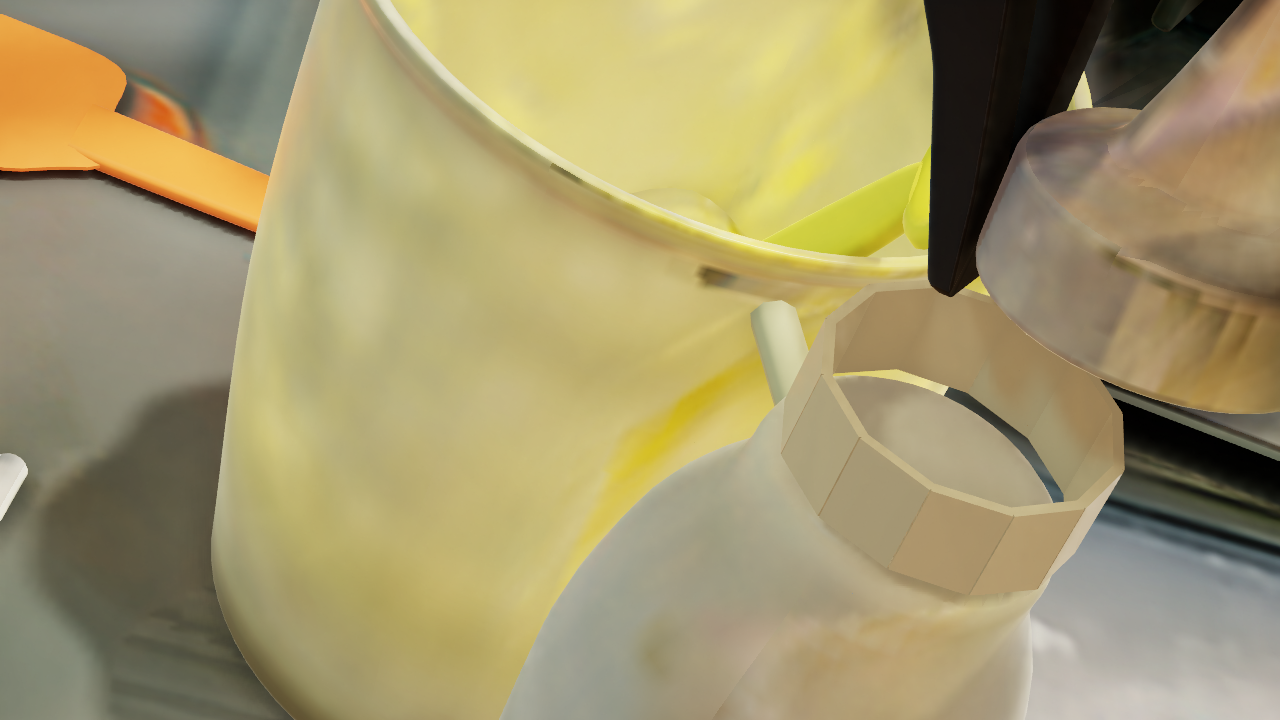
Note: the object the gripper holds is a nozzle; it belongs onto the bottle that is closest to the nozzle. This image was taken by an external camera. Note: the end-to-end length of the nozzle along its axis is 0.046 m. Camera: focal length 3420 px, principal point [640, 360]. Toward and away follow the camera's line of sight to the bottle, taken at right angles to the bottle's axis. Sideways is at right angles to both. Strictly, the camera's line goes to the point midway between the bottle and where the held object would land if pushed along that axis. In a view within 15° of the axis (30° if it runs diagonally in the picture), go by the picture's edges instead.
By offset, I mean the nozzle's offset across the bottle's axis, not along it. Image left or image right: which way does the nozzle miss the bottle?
Image right

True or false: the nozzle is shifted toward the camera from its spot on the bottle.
False

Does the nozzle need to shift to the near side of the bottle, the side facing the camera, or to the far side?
near

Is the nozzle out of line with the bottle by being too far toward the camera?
No

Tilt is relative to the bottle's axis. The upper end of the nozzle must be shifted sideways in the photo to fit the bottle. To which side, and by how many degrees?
Right, 8°

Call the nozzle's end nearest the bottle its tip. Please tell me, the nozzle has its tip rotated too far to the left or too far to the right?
Too far to the right.

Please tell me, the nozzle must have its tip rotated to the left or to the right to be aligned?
To the left.

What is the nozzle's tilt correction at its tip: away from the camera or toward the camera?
The tip needs 6° away from the camera.

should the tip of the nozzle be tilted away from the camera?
yes

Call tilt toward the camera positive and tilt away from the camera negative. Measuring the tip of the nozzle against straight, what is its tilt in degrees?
+6°
